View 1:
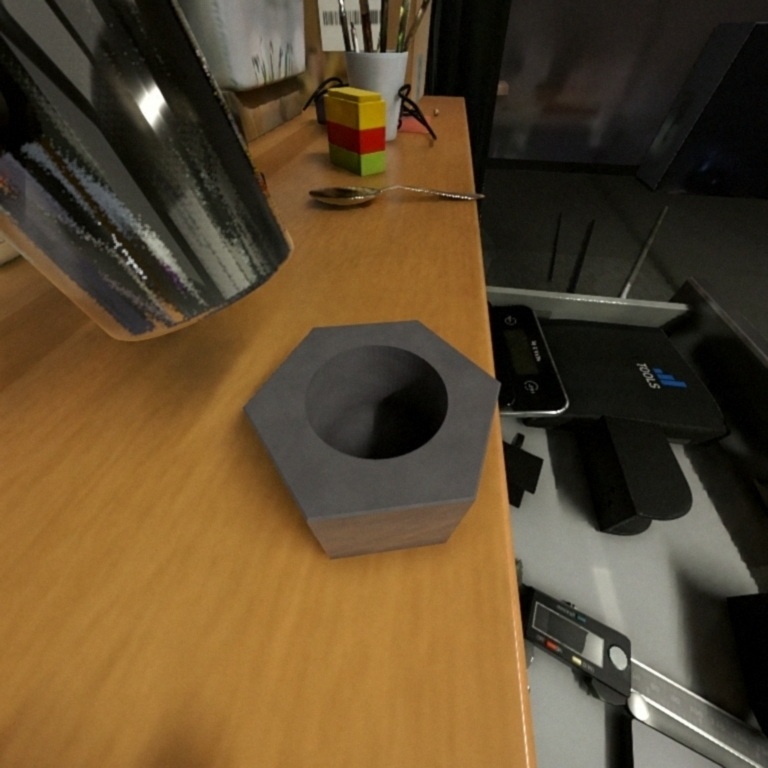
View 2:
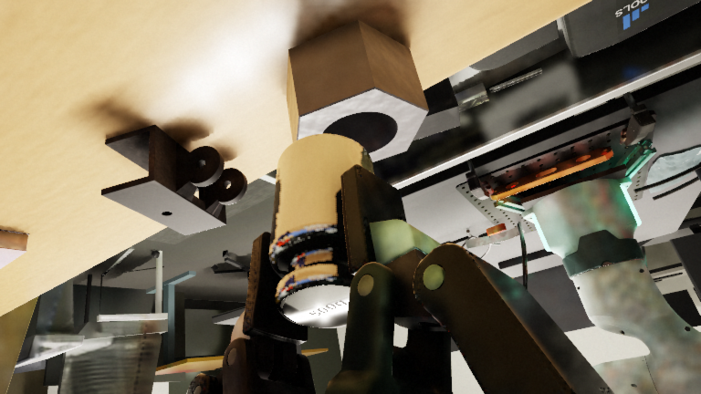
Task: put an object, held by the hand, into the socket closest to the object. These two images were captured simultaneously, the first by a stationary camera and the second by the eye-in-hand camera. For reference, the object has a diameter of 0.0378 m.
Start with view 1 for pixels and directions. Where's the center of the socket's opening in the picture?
[376, 393]

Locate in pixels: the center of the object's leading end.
[210, 285]

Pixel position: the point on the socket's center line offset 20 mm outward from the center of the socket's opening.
[375, 337]

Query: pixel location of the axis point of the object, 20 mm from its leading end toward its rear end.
[126, 170]

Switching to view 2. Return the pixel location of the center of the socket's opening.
[359, 136]

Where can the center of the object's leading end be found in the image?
[325, 169]

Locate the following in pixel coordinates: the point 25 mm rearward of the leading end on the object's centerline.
[326, 218]

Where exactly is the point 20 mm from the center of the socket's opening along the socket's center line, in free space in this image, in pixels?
[367, 171]

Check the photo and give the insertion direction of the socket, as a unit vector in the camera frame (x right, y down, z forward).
[-0.18, -0.90, 0.41]

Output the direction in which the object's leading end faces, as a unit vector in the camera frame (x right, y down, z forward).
[-0.05, -0.75, 0.66]

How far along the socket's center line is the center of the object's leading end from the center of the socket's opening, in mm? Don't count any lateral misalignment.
30.0 mm

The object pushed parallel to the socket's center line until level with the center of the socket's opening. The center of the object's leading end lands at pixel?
[314, 108]

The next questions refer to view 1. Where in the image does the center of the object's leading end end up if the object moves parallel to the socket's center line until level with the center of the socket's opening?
[256, 382]

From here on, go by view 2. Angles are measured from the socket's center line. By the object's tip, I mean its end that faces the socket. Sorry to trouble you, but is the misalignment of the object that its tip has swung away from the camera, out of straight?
Yes

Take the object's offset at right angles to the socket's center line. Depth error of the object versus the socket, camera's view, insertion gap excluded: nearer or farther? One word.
nearer

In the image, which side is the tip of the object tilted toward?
Right

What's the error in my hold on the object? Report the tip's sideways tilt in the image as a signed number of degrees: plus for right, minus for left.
5°

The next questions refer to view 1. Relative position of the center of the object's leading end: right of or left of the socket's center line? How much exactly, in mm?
30.4 mm left

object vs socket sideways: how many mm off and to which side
30.4 mm, left

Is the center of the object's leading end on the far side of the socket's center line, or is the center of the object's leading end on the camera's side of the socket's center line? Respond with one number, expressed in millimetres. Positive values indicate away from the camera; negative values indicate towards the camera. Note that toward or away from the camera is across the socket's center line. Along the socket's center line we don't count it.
14.5

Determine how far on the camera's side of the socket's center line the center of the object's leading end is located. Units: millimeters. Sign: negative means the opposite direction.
-14.5
